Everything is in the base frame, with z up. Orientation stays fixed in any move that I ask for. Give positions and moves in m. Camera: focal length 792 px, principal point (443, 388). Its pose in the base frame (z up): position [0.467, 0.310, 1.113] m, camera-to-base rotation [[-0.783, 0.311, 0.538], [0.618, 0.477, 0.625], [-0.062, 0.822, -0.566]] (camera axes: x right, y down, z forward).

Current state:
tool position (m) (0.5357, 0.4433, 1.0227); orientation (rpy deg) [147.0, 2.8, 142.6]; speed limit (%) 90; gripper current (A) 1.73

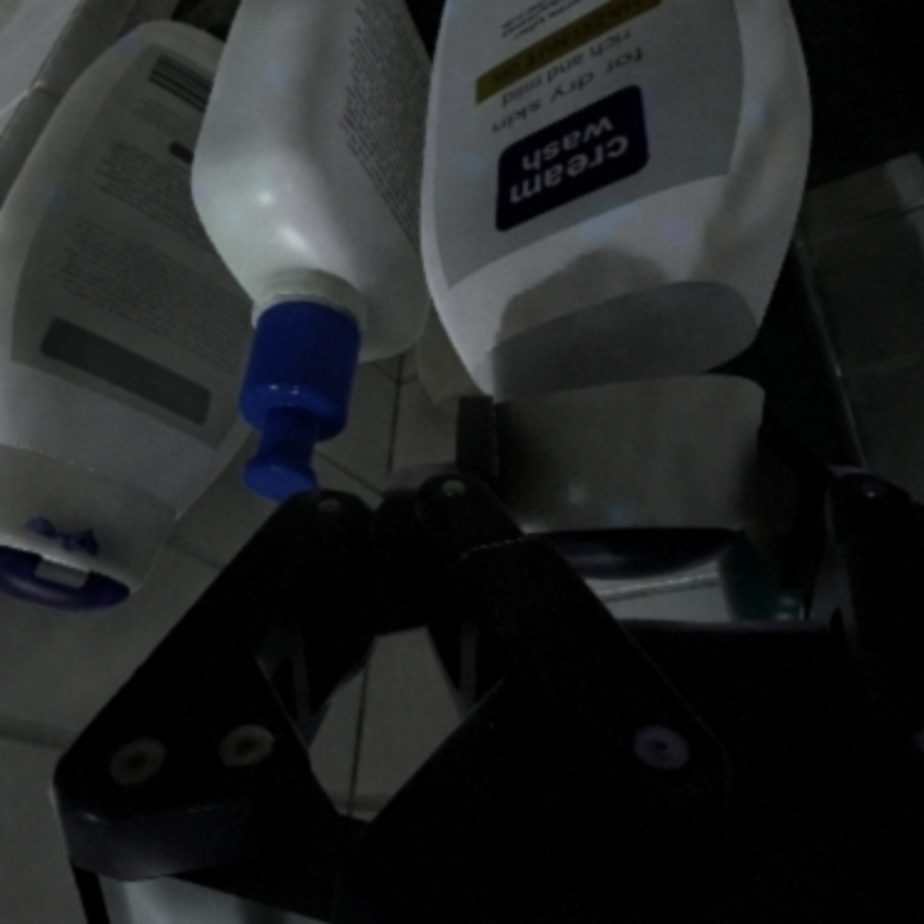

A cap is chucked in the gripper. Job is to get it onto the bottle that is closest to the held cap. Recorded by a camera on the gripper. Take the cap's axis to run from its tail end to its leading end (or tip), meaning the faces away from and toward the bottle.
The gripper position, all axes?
(0.5357, 0.4433, 1.0227)
